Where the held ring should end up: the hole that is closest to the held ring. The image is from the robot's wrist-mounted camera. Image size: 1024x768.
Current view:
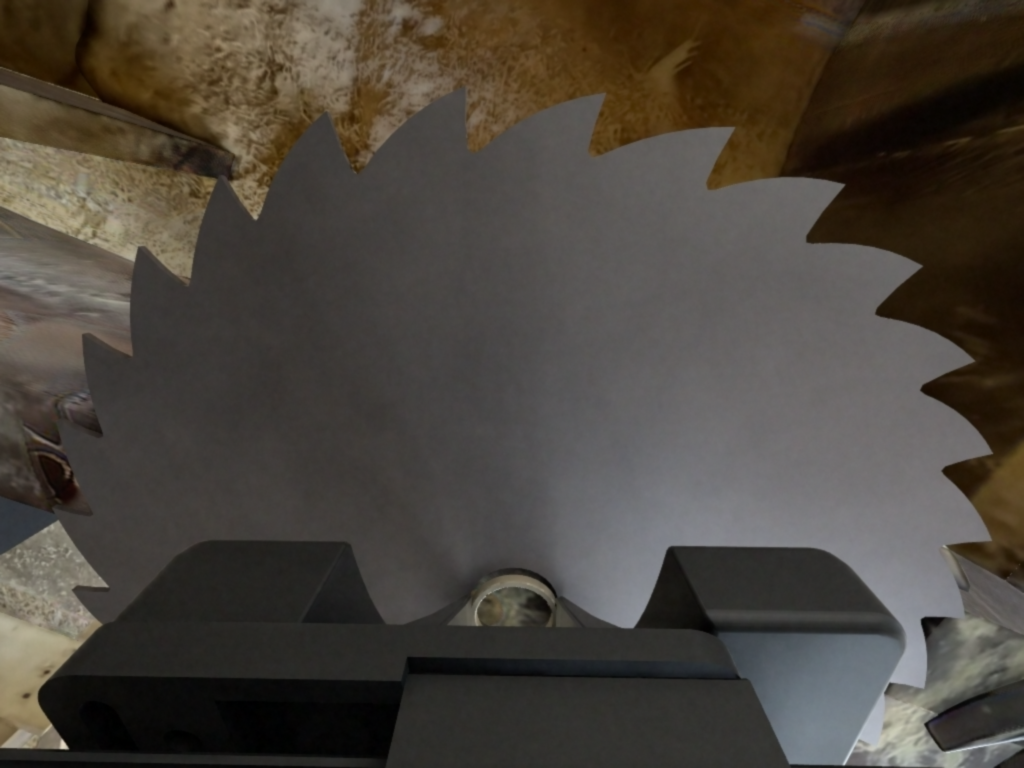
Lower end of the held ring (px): [514, 610]
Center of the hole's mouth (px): [513, 604]
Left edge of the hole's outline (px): [469, 603]
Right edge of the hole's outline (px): [558, 604]
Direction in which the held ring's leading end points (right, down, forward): [0.02, -0.31, 0.95]
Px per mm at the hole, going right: 2.9
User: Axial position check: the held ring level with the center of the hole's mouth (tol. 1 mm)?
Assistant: Yes
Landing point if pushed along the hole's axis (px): [514, 608]
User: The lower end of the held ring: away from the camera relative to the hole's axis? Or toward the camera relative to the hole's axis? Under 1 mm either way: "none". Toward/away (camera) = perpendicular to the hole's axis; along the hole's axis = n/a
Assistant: Away
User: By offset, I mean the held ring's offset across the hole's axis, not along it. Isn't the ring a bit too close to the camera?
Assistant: No
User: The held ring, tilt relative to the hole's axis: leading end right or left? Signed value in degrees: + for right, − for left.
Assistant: 0
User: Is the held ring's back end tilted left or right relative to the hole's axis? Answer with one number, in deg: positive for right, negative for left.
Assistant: 0
